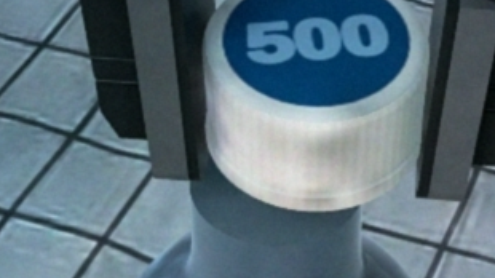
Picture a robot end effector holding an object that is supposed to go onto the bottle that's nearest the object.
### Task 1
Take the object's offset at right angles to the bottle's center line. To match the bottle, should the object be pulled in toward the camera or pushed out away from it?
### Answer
Pulled in

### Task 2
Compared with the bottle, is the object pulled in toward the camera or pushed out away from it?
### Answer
Pushed out

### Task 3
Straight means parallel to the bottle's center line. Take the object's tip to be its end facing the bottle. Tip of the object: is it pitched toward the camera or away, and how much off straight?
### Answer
Away, 7°

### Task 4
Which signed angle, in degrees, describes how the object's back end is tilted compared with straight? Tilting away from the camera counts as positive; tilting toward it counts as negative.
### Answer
-7°

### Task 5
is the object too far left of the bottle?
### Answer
no

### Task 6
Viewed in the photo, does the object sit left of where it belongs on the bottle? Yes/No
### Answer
No

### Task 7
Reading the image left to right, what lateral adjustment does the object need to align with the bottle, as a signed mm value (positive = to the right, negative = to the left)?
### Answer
-5.3 mm
